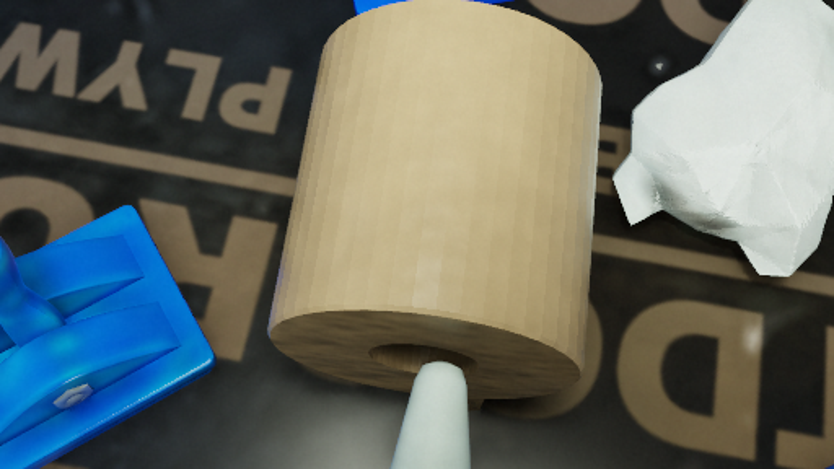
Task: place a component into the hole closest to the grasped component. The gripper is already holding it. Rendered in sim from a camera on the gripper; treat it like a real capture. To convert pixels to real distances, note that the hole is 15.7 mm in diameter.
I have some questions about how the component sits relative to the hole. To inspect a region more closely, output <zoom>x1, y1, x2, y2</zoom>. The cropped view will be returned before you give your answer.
<zoom>260, 169, 560, 469</zoom>
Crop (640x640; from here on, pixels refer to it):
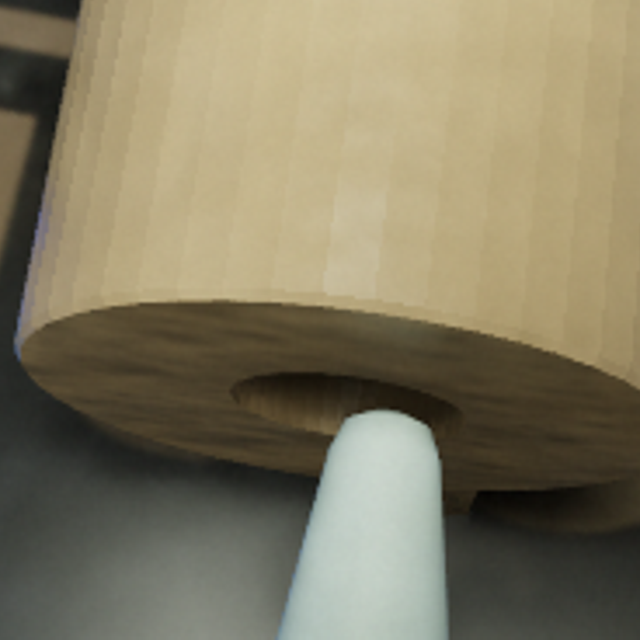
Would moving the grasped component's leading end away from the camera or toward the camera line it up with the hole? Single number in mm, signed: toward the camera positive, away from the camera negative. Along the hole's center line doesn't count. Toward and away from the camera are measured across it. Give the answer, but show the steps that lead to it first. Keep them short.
Leading end at (388,415), hole at (348,408)
Gap along the axis ≈ 3.4 mm
Pushed straight in, it lands at (395,360)
Its miss has a component of 52.9 px toward the camera
Scale that way ≈ 4.2 px/mm
Offset = 52.9 / 4.2 = 12.6 mm
So: -12.6
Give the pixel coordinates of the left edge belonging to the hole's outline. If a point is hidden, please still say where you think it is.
(229,392)
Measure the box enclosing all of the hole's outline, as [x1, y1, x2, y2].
[230, 372, 466, 440]
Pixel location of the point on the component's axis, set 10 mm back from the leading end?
(370,584)
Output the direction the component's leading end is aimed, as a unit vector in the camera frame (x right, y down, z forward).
[0.12, -0.92, 0.38]
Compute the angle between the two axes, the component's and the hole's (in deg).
1
